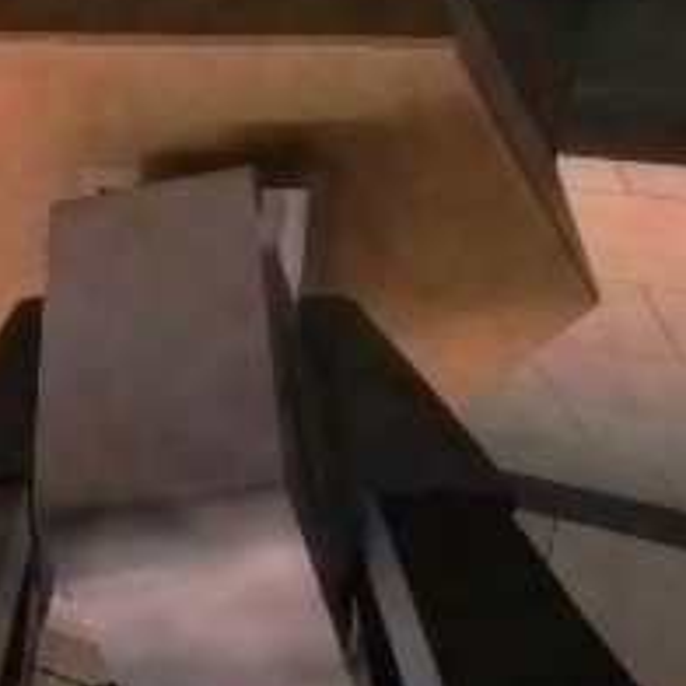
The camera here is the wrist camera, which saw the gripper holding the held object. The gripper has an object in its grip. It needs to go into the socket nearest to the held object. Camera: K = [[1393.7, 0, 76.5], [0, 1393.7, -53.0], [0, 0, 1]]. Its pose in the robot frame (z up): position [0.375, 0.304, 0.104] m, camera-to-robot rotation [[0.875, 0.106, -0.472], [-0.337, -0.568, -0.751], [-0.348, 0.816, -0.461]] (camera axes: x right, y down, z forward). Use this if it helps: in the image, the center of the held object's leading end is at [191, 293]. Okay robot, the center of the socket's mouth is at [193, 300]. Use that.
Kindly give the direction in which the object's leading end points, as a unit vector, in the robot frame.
[-0.42, -0.29, -0.86]
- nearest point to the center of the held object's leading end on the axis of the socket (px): [196, 339]

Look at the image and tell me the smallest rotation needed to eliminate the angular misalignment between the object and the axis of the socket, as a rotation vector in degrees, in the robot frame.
[3, 0, -1]
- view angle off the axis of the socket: 52.9°
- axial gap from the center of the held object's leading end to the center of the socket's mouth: 5 mm
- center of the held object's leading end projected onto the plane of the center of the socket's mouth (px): [188, 254]

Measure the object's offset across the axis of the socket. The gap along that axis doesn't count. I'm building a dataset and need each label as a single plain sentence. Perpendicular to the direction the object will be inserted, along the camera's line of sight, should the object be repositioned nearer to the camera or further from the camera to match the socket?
It should be repositioned further from the camera.

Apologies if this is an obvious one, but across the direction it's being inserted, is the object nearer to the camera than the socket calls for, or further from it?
nearer
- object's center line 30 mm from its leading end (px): [204, 551]

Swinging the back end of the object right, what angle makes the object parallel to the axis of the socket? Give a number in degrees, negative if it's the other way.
0.3

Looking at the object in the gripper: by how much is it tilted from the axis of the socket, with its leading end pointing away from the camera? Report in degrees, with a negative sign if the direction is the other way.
3.0

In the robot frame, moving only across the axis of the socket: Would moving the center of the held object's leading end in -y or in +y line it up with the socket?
-y
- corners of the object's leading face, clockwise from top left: [50, 194], [250, 156], [317, 381], [140, 409]

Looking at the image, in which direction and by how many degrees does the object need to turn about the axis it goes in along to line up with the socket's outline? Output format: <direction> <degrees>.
clockwise 16.2

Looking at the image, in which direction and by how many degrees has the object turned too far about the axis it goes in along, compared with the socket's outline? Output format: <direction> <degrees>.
counterclockwise 16.2

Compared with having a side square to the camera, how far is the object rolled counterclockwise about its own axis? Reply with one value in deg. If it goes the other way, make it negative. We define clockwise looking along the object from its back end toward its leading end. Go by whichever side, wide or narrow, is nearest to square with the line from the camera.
11.4

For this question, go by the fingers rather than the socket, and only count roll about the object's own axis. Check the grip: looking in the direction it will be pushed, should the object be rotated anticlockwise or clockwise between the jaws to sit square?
It should be rotated clockwise between the jaws.

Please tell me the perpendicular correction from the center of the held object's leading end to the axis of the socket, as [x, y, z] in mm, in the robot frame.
[-0.9, -7.9, 2.6]
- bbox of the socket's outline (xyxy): [90, 187, 313, 398]
